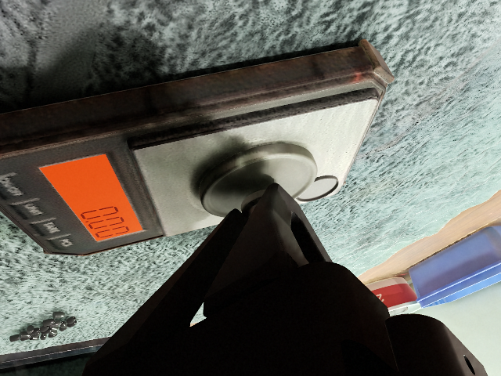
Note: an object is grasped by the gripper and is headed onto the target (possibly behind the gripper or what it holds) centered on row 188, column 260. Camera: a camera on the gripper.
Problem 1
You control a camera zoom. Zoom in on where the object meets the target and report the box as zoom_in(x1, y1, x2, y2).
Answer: zoom_in(140, 50, 390, 300)
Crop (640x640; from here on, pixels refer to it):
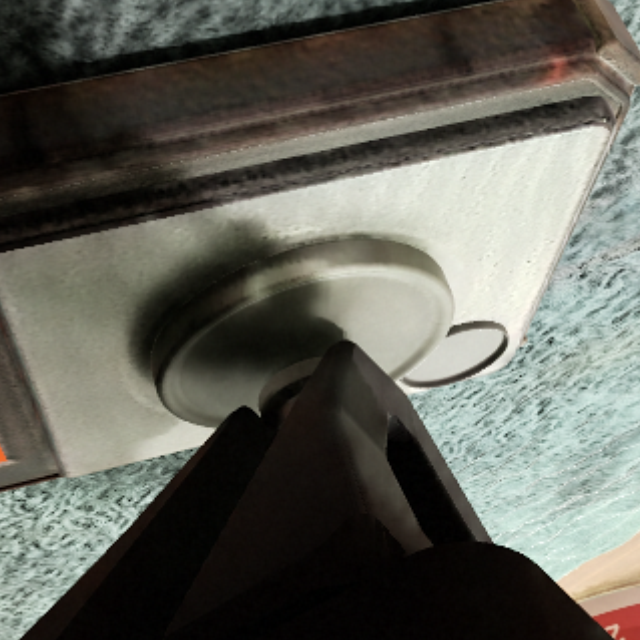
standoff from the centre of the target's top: 5 mm
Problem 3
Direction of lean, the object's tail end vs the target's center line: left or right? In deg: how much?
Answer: 1° left
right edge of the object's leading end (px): (367, 372)
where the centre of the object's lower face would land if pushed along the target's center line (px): (304, 363)
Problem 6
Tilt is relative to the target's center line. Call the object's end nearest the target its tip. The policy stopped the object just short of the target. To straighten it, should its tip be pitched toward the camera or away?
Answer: Its tip should be pitched toward the camera.
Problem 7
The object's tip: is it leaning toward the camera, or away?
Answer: away
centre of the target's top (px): (307, 353)
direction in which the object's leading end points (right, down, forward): [-0.24, -0.78, 0.58]
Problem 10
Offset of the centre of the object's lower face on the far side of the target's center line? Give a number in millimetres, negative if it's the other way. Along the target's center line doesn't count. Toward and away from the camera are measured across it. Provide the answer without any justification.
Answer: 3
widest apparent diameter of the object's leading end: 114 px
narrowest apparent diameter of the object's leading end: 62 px
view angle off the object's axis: 57°
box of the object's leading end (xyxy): [257, 354, 368, 422]
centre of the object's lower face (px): (312, 389)
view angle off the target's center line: 64°
